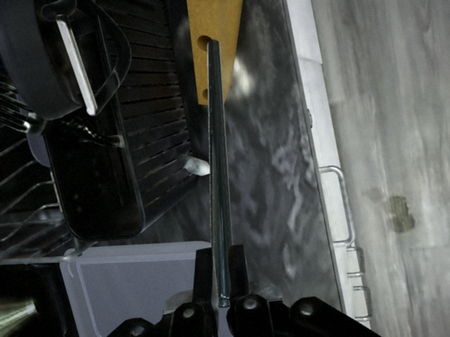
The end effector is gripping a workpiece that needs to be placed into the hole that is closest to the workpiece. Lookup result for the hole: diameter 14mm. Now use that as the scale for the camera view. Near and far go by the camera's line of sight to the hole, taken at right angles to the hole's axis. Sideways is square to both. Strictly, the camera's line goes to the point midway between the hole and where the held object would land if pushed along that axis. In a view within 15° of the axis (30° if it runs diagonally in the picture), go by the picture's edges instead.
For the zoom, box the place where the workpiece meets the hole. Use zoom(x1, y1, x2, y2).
zoom(150, 0, 250, 100)
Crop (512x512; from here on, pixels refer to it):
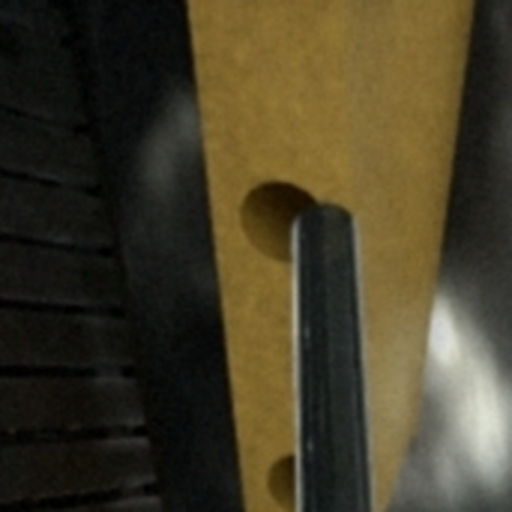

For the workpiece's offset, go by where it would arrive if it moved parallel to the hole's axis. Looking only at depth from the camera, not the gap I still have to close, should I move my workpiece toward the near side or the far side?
Toward the far side.

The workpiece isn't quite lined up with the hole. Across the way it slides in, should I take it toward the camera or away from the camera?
away

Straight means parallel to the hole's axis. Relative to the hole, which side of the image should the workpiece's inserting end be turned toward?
Right

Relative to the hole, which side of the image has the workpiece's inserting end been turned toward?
Left

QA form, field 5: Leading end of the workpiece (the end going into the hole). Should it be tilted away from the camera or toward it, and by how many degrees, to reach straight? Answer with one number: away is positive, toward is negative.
-7.2°

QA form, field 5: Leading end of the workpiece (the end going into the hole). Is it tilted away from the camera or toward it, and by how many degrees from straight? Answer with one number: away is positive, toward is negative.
7.2°
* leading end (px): [325, 232]
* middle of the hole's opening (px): [283, 222]
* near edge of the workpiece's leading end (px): [337, 204]
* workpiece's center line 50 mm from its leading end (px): [333, 421]
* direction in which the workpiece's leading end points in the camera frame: [-0.04, -0.73, 0.68]
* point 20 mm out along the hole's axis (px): [250, 293]
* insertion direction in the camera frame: [0.21, -0.73, 0.65]
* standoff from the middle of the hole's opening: 0.003 m
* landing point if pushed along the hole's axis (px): [329, 223]
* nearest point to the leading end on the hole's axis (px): [279, 231]
